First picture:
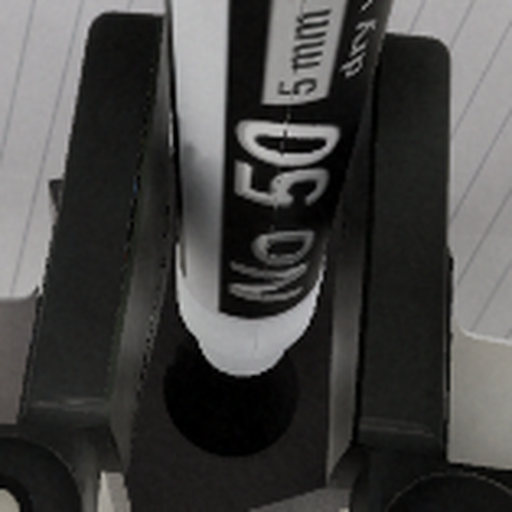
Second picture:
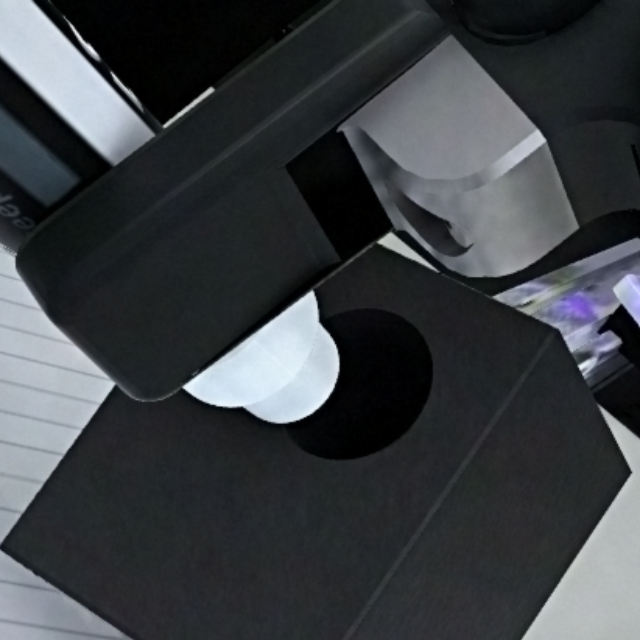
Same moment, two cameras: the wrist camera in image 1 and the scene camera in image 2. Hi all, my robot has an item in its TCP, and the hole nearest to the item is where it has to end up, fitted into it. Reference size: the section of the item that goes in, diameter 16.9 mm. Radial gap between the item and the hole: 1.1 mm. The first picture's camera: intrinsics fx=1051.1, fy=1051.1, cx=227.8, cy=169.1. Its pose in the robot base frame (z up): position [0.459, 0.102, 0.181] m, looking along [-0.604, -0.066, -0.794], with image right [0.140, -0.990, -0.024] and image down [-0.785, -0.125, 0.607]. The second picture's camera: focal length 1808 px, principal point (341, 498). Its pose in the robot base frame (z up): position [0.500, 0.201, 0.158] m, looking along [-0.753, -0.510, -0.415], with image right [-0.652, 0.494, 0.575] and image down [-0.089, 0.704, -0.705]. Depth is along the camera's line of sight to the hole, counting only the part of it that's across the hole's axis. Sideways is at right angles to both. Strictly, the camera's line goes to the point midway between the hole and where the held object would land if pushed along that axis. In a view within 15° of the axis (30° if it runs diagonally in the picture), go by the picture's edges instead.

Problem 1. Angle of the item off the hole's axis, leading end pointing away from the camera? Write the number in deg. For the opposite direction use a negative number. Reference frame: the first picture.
-2.0
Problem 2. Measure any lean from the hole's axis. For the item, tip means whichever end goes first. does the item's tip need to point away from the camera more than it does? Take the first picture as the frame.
yes
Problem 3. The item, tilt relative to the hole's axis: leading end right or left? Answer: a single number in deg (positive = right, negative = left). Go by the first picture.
6.3
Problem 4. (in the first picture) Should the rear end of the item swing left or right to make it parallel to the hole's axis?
right
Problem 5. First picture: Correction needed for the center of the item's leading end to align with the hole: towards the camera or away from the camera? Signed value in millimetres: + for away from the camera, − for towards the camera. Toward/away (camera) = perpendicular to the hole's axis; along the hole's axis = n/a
-4.5
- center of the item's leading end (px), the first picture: (242, 333)
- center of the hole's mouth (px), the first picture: (231, 387)
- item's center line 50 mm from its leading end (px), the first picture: (263, 126)
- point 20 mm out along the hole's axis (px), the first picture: (251, 344)
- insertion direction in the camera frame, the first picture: [-0.12, 0.45, 0.89]
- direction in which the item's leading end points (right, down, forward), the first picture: [-0.03, 0.52, 0.86]
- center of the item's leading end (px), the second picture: (287, 370)
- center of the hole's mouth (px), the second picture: (352, 383)
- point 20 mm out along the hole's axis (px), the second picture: (287, 298)
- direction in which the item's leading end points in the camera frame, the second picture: [0.35, 0.27, 0.90]
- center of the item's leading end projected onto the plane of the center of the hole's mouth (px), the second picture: (319, 409)
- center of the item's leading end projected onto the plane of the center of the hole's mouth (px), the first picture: (233, 354)
